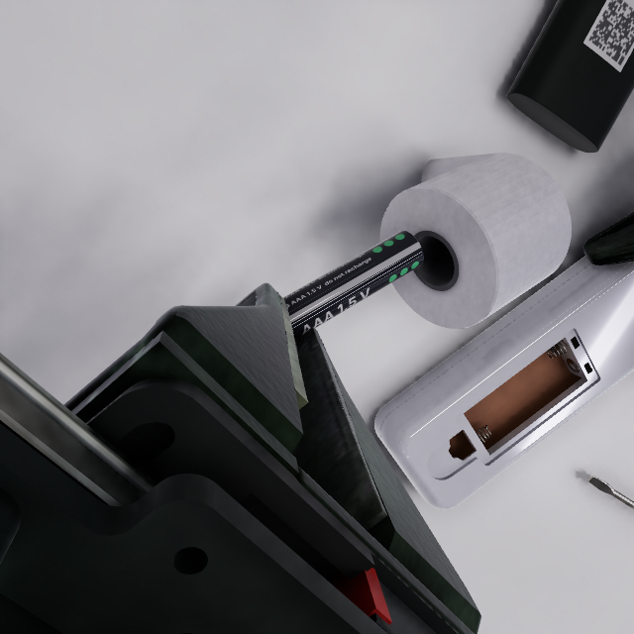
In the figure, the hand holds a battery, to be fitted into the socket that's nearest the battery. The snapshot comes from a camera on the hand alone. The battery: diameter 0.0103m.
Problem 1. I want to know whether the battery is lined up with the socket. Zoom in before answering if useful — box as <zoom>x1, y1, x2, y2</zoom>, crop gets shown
<zoom>250, 170, 490, 410</zoom>
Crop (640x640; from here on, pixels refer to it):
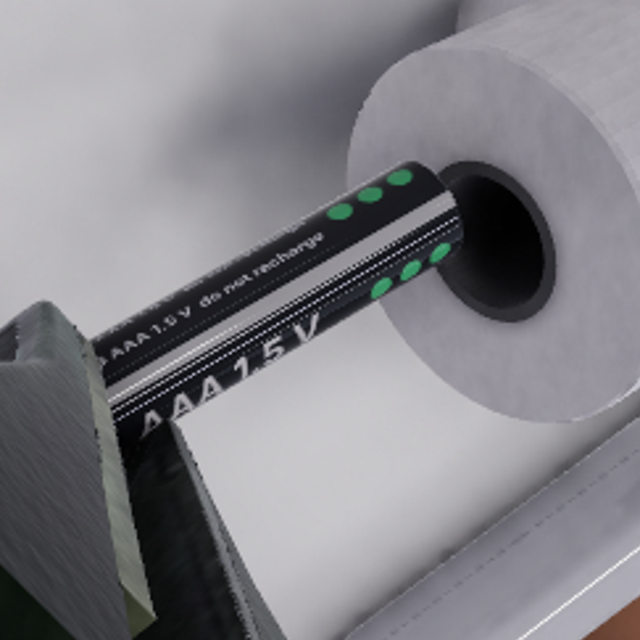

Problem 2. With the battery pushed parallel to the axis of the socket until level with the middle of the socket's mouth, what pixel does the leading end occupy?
(473, 184)

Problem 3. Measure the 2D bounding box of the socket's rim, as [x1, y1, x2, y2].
[433, 175, 543, 308]

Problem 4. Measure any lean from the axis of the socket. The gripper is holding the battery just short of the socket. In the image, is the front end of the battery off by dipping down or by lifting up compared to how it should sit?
up

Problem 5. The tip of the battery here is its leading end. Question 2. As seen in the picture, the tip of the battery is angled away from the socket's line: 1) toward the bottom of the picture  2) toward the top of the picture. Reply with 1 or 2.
2

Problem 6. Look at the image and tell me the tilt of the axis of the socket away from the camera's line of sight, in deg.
47 degrees

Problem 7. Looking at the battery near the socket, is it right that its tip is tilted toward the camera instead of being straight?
Yes

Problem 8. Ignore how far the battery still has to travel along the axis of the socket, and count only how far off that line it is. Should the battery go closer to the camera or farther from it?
Farther

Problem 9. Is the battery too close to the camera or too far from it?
Too close

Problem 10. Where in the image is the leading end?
(433, 205)

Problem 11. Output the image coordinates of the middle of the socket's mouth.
(487, 242)

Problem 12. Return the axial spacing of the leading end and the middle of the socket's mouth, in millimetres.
5.8 mm

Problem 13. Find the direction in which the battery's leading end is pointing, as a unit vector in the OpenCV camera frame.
[0.83, -0.49, 0.26]

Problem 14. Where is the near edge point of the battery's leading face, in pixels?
(455, 192)
